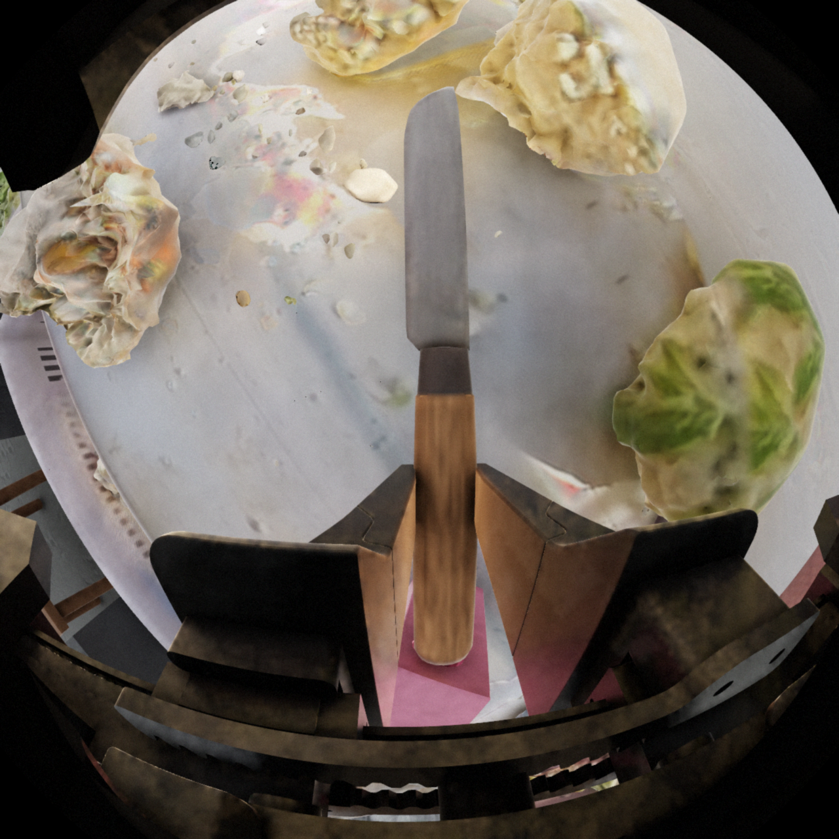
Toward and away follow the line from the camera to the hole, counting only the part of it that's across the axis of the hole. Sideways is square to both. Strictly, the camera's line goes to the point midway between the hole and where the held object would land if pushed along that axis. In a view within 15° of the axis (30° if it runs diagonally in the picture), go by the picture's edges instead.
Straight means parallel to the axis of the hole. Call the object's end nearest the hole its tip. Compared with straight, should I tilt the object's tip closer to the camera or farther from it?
Closer to the camera.

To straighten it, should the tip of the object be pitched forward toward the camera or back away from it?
The tip should be pitched forward toward the camera.

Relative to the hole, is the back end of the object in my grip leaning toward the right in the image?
No

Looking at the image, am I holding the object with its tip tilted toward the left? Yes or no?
No

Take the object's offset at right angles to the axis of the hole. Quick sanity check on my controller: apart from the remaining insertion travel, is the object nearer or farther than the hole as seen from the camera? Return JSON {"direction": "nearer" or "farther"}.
{"direction": "nearer"}
